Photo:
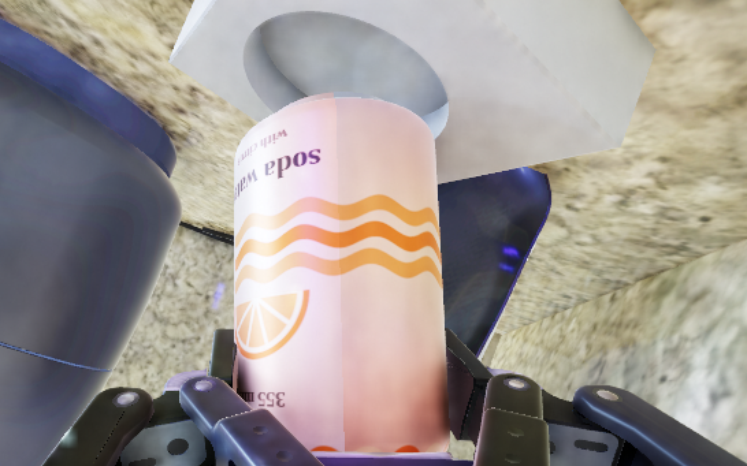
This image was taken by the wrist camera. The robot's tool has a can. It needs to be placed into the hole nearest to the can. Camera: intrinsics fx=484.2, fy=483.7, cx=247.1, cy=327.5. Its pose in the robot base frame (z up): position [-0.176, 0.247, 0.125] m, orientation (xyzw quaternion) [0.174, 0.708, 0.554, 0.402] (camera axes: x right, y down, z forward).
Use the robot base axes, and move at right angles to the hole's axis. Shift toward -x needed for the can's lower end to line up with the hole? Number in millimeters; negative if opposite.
2.8

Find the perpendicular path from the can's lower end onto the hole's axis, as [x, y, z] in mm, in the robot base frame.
[-2.8, -4.3, 0.0]

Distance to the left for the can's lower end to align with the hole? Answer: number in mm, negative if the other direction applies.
1.5

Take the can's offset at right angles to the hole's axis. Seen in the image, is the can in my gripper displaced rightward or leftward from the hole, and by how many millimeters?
Rightward, 1.5 mm

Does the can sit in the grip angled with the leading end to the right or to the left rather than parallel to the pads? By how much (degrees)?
left, 0.2°

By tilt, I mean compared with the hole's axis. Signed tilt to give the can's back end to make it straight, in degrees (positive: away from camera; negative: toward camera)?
+4.4°

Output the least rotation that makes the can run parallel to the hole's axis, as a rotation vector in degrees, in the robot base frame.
[14, 17, 0]

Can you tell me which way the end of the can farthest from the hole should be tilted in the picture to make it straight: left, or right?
Left

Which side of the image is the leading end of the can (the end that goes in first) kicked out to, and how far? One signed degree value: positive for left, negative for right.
21.9°

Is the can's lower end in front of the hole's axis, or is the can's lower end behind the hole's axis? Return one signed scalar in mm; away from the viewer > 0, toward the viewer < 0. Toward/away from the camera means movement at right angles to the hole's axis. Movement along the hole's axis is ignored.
5.0

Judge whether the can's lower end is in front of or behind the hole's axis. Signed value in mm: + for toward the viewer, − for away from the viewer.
-5.0

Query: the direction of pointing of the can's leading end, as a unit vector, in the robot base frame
[0.30, -0.24, -0.93]
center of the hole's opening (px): (340, 95)
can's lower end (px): (330, 131)
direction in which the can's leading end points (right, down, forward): [0.00, -0.99, 0.13]
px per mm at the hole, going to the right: 3.0
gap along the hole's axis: 10.3 mm
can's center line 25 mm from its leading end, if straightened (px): (303, 197)
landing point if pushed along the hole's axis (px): (341, 105)
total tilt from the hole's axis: 22.3°
